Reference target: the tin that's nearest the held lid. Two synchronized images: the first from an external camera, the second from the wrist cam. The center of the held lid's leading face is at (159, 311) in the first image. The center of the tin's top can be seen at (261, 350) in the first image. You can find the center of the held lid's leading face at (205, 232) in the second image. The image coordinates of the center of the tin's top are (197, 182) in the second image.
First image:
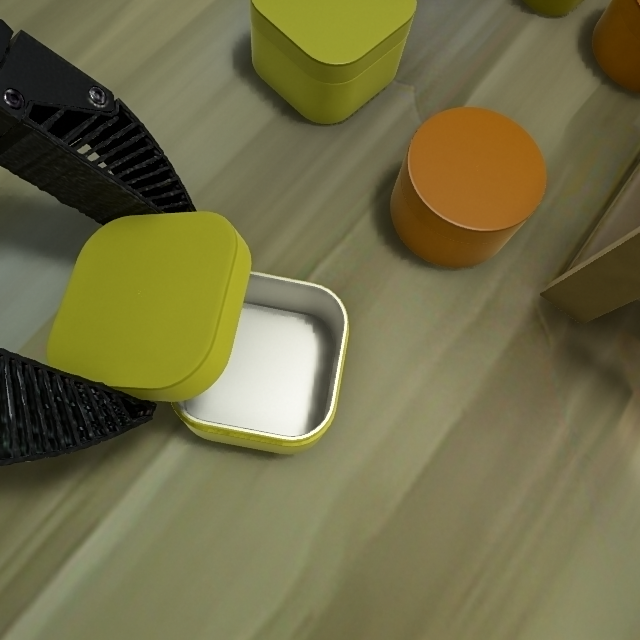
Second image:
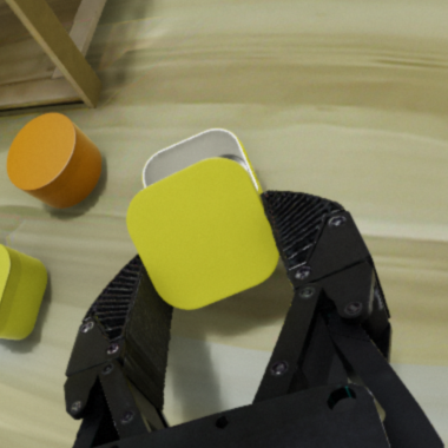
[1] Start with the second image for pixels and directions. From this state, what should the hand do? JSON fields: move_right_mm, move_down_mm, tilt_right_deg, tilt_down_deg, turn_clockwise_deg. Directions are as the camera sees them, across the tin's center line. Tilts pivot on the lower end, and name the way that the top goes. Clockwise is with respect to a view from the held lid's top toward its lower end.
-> {"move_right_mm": -7.9, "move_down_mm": -30.2, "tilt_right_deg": -4, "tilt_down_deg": -25, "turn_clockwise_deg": 1}
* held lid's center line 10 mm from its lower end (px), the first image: (140, 295)
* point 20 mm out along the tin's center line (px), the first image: (261, 332)
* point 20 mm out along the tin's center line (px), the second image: (185, 165)
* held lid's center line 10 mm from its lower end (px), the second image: (201, 235)
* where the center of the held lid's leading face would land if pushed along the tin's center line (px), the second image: (213, 241)
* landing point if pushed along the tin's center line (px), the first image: (167, 326)
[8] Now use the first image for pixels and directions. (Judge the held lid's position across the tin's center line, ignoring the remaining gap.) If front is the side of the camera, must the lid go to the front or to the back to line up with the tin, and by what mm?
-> To the front, 15.9 mm.
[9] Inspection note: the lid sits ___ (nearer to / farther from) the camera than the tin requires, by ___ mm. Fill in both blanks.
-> Farther from, 15.9 mm
